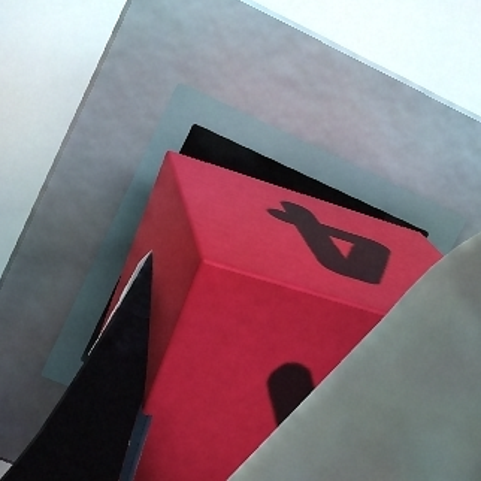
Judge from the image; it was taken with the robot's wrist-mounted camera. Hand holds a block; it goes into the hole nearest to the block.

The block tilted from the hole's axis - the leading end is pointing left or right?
Left
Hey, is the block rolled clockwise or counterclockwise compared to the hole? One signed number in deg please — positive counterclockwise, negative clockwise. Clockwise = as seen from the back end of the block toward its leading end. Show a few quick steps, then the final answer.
Across its leading end, its midline runs from x=119, y=279 to x=369, y=349
Matched to the hole, that would run from x=124, y=267 to x=364, y=359
So it's rolled about 5° counterclockwise
Answer: 5
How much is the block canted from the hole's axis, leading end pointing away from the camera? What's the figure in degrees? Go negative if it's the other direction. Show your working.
Leading end at x=249, y=315
30 mm back along its center line: x=283, y=400
If it were straight, that would be at x=271, y=389
The difference has a component of 14.9 px away from the camera
At about 5.97 px/mm, that's 14.9 / 5.97 = 2.5 mm
Its back end leans asin(2.5 / 30) = 5° that way, so its leading end points towards the camera
Answer: -5
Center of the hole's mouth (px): x=256, y=296
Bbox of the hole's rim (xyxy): [79, 122, 429, 450]
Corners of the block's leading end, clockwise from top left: x=166, y=148, x=421, y=232, x=320, y=458, x=74, y=400
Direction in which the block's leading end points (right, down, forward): [-0.20, -0.30, 0.93]
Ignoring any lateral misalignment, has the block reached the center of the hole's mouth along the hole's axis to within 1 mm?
No
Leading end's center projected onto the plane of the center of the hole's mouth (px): x=244, y=297
